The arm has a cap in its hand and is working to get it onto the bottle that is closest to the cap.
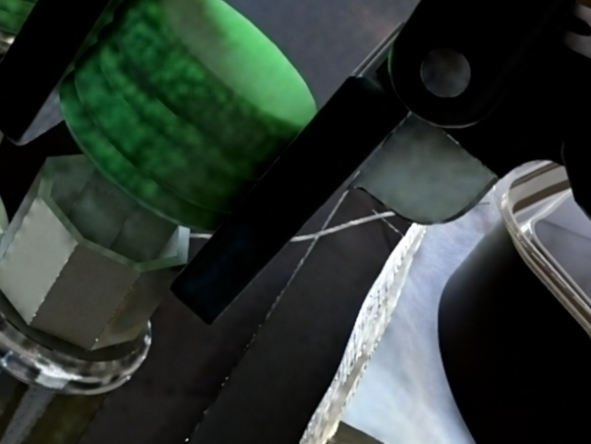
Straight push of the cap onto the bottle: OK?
Not yet. Tilt the cap's back end 7 degrees left and 6 degrees towards the camera, pivoting on its lower end. Then guide it straight on.
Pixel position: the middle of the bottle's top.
(117, 210)
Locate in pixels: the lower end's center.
(148, 158)
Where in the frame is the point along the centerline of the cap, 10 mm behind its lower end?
(198, 96)
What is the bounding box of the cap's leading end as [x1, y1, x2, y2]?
[51, 80, 235, 239]
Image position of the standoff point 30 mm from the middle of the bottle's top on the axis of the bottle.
(240, 9)
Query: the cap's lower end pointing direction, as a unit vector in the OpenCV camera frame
[-0.65, 0.63, 0.42]
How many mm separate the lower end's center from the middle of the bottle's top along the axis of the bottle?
8.3 mm
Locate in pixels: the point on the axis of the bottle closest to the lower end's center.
(148, 159)
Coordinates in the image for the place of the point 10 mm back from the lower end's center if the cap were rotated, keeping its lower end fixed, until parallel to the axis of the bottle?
(188, 93)
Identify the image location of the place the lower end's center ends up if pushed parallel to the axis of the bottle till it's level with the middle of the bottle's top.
(116, 209)
